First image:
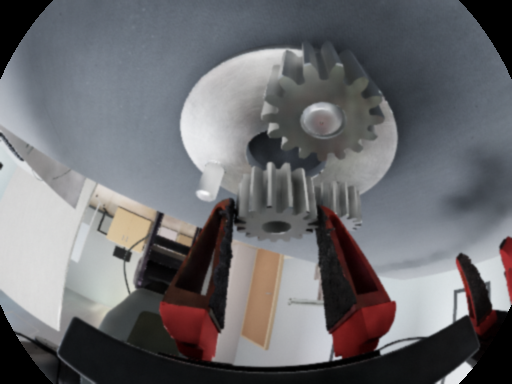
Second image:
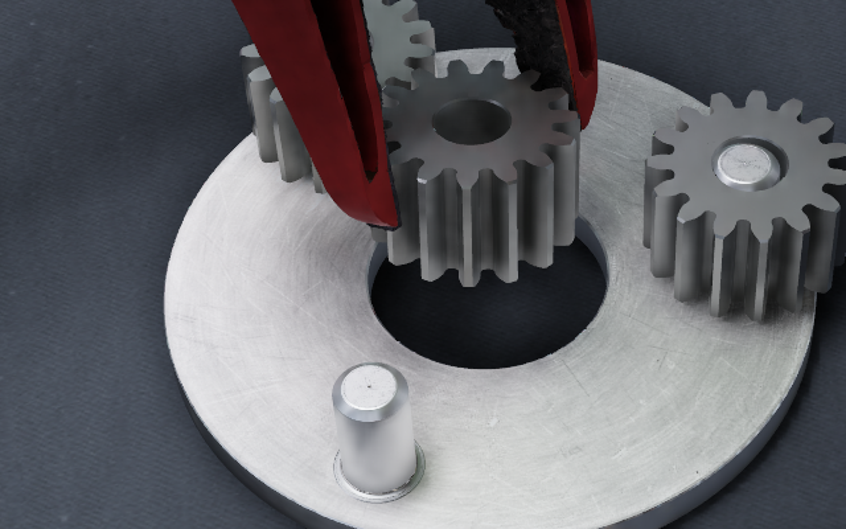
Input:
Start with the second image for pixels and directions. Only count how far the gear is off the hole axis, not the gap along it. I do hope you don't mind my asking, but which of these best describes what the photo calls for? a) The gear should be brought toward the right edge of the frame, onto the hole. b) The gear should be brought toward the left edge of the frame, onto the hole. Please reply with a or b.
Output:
a

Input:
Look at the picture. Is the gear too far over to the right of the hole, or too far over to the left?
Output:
left

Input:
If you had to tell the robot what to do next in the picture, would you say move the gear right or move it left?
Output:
I'd say move it right.

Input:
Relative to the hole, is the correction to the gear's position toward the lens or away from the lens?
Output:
Away from the lens

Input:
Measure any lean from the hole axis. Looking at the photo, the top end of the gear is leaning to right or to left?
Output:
right

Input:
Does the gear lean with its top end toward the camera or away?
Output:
away

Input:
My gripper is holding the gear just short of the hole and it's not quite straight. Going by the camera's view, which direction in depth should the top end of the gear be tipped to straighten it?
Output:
Toward the camera

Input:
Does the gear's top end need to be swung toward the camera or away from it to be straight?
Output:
The top end needs to be swung toward the camera.
